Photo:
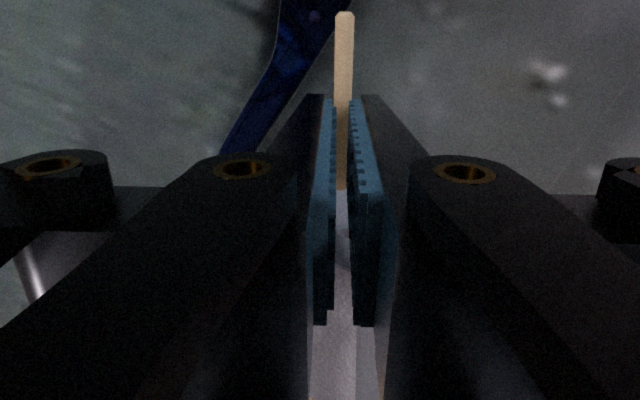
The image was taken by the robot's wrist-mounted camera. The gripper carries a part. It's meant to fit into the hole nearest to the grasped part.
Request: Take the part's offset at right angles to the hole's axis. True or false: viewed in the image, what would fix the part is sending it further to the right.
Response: True
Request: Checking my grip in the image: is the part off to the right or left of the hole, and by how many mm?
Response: Left, 2.7 mm
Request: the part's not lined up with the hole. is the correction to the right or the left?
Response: to the right
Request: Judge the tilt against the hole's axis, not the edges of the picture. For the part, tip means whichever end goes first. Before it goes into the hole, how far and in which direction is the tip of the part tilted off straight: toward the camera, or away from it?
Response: 5.0° away from the camera
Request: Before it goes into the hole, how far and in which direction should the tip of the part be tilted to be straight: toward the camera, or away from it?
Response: 5.0° toward the camera
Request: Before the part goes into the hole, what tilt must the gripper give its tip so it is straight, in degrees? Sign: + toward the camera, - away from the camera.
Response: +5.0°
